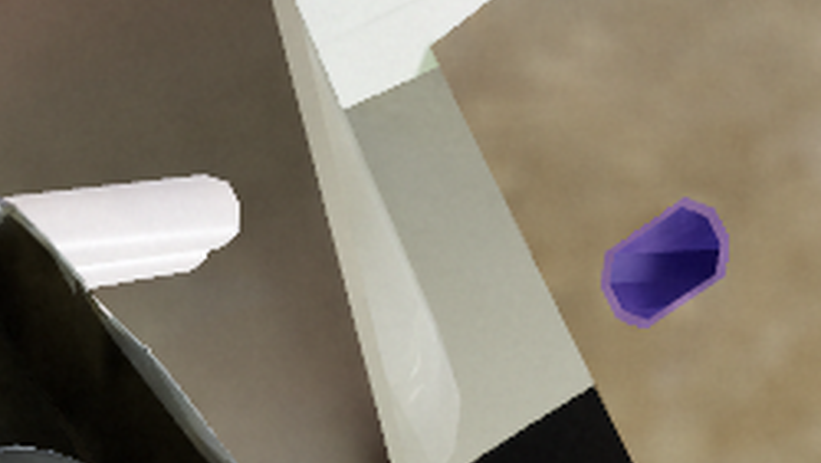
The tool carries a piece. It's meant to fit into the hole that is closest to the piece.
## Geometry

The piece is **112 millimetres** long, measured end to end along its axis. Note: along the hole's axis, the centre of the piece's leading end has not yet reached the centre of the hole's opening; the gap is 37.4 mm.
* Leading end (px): [198, 222]
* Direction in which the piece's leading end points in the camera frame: [0.70, -0.09, 0.71]

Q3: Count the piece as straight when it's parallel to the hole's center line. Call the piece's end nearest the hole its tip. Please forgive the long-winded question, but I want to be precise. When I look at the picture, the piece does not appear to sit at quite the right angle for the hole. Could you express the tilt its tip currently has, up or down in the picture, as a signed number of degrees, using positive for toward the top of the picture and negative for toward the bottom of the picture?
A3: +4°
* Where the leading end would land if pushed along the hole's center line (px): [688, 208]
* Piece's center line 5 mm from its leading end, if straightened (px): [119, 225]

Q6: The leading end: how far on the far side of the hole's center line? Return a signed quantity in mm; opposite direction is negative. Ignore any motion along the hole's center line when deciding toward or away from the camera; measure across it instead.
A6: -2

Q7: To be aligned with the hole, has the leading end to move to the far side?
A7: Yes

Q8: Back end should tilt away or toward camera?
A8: away

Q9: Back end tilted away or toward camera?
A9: toward
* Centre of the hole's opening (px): [664, 263]
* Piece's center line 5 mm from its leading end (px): [123, 233]
